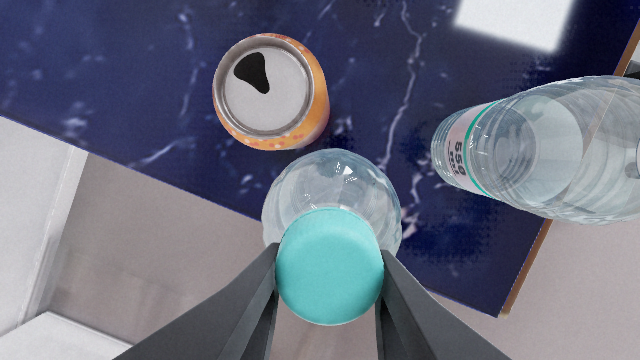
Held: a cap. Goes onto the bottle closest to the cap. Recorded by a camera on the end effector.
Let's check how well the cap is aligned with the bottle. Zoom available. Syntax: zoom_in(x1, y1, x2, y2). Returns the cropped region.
zoom_in(200, 150, 410, 360)
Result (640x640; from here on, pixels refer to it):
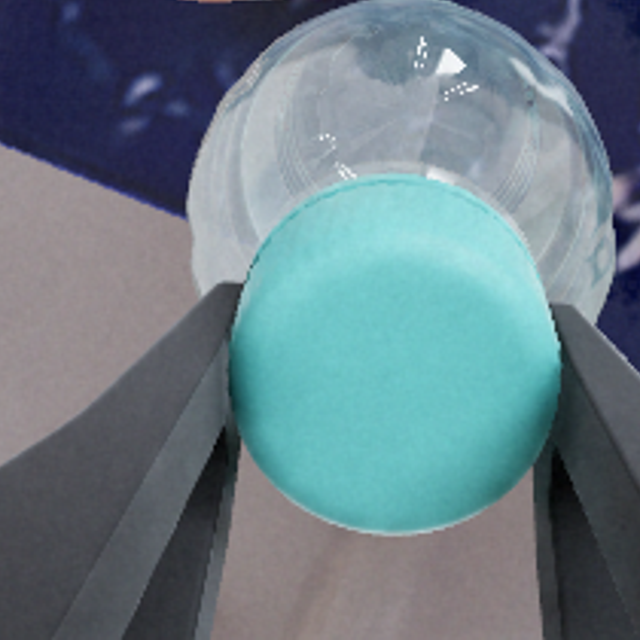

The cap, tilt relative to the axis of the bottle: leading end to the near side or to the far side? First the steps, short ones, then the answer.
Leading end at (392, 317)
10 mm back along its center line: (393, 360)
If it were straight, that would be at (390, 348)
The difference has a component of 11.4 px to the far side
At about 10.26 px/mm, that's 11.4 / 10.26 = 1.1 mm
Its back end leans asin(1.1 / 10) = 6° that way, so its leading end points to the near side
Answer: near side

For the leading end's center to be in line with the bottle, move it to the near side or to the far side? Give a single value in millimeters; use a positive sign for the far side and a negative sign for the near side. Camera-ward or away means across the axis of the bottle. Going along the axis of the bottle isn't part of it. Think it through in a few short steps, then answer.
Leading end at (392, 317), bottle at (392, 312)
Gap along the axis ≈ 1.9 mm
Pushed straight on, it lands at (392, 312)
Its miss has a component of 0.4 px to the far side
Scale that way ≈ 9.26 px/mm
Offset = 0.4 / 9.26 = 0.0 mm
Answer: 0.0

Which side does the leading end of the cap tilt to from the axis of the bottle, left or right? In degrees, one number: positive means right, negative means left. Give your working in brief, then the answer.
Leading end at (392, 317)
10 mm back along its center line: (393, 360)
If it were straight, that would be at (390, 348)
The difference has a component of 4.3 px right
At about 10.55 px/mm, that's 4.3 / 10.55 = 0.4 mm
Its back end leans asin(0.4 / 10) = 2° that way, so its leading end points left
Answer: -2
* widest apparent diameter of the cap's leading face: 302 px
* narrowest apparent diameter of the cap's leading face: 282 px
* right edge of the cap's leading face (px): (543, 328)
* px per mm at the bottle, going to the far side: 9.3
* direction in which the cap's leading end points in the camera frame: [0.02, -0.20, 0.98]
